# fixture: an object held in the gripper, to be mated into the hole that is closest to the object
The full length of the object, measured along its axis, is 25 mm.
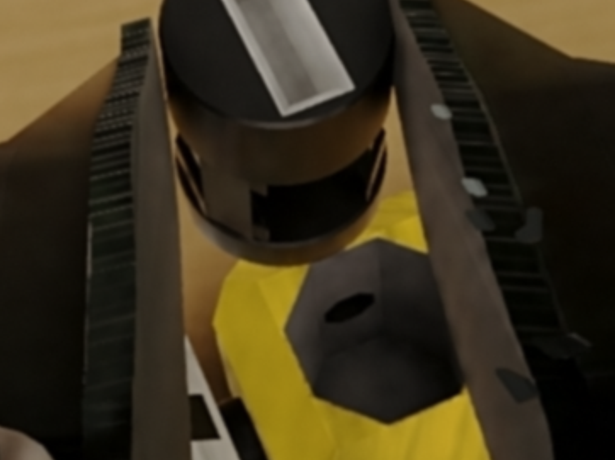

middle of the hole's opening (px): (382, 326)
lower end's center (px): (281, 182)
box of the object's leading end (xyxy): [182, 95, 380, 274]
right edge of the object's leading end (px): (381, 176)
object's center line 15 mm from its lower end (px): (278, 92)
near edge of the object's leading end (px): (289, 274)
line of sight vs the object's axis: 27 degrees
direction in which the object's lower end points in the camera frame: [0.10, 0.57, 0.81]
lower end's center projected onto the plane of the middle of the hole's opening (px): (302, 325)
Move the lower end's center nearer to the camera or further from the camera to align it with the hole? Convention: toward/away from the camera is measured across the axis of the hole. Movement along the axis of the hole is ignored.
nearer
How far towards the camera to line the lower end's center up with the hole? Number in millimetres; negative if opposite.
+0.7
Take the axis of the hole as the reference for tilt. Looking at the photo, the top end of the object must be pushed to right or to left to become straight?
left
